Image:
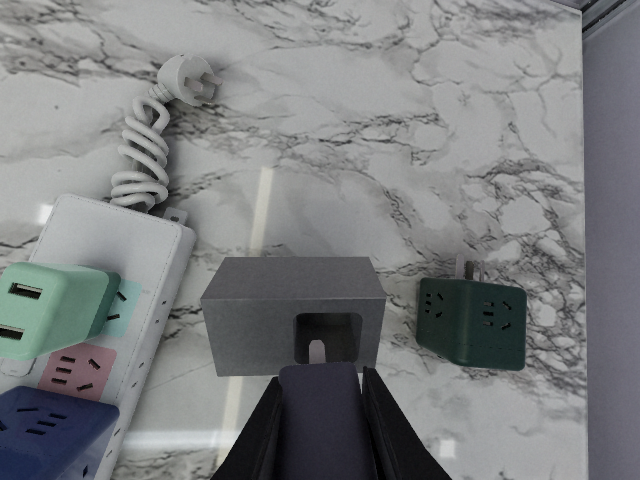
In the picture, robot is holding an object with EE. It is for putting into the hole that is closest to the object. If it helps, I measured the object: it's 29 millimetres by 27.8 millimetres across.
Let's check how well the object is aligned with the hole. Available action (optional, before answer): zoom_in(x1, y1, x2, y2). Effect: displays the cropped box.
zoom_in(220, 220, 480, 480)
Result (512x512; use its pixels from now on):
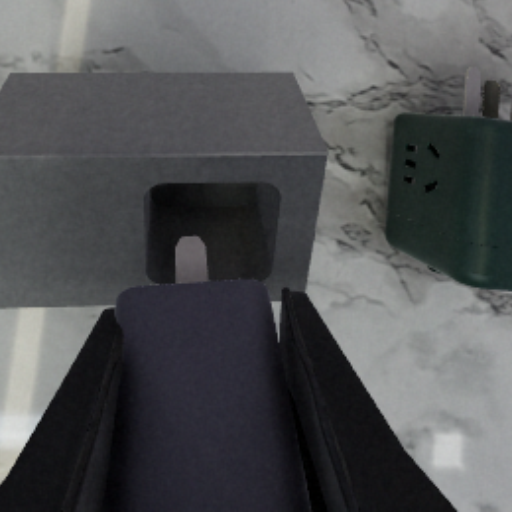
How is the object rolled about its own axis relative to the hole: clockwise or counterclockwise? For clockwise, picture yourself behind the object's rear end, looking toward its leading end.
Counterclockwise
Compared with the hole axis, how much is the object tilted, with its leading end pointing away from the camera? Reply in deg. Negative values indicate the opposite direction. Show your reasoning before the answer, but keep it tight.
Leading end at x=190, y=257
30 mm back along its center line: x=198, y=413
If it were straight, that would be at x=196, y=406
The difference has a component of 6.9 px farther from the camera
At about 3.56 px/mm, that's 6.9 / 3.56 = 1.9 mm
Its rear end leans asin(1.9 / 30) = 4° that way, so its leading end points closer to the camera
Final answer: -4
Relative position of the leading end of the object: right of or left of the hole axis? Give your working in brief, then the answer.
Leading end at x=190, y=257, hole at x=211, y=236
Gap along the axis ≈ 11.6 mm
Pushed straight in, it lands at x=189, y=218
Its miss has a component of 20.5 px left
Scale that way ≈ 4.13 px/mm
Offset = 20.5 / 4.13 = 5.0 mm
Final answer: Left
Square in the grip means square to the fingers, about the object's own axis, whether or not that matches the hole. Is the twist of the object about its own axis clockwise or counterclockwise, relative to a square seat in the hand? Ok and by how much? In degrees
Counterclockwise, 1°
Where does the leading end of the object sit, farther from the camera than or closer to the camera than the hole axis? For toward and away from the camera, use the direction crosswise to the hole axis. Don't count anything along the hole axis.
Closer
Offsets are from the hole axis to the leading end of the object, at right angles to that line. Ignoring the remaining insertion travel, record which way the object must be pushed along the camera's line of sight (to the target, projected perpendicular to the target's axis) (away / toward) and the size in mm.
Away, 6.4 mm
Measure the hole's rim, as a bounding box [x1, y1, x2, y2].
[142, 181, 282, 285]
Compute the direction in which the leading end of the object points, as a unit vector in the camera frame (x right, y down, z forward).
[-0.05, -0.48, 0.87]
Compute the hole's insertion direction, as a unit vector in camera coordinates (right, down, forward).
[-0.04, -0.43, 0.90]
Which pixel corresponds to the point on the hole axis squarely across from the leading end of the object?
x=214, y=276
